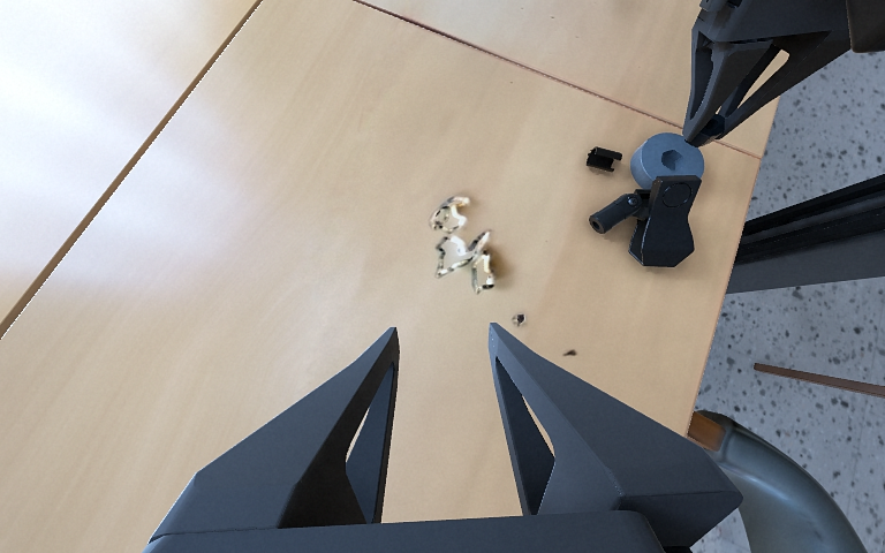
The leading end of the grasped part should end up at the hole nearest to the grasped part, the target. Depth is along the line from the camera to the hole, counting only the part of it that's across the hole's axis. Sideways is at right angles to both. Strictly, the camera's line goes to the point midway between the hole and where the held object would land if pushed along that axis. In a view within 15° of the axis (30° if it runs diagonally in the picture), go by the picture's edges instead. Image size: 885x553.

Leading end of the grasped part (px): (697, 136)
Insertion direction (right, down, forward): [0.00, 0.19, 0.98]
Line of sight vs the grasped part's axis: 41°
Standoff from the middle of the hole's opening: 31 mm
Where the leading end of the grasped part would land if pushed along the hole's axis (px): (667, 158)
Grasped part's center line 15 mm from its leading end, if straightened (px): (715, 123)
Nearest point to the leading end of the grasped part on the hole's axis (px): (703, 137)
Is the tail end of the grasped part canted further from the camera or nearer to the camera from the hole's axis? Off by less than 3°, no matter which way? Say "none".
Nearer
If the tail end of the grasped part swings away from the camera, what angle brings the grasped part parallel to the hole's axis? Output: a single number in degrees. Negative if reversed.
+13
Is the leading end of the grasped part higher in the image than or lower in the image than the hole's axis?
Higher
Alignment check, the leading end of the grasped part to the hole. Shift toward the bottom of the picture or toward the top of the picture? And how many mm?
Down, 4 mm
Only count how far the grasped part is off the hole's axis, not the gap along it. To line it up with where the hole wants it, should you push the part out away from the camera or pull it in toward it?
Push out
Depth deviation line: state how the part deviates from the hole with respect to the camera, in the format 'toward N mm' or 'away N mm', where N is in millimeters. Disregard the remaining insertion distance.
toward 3 mm
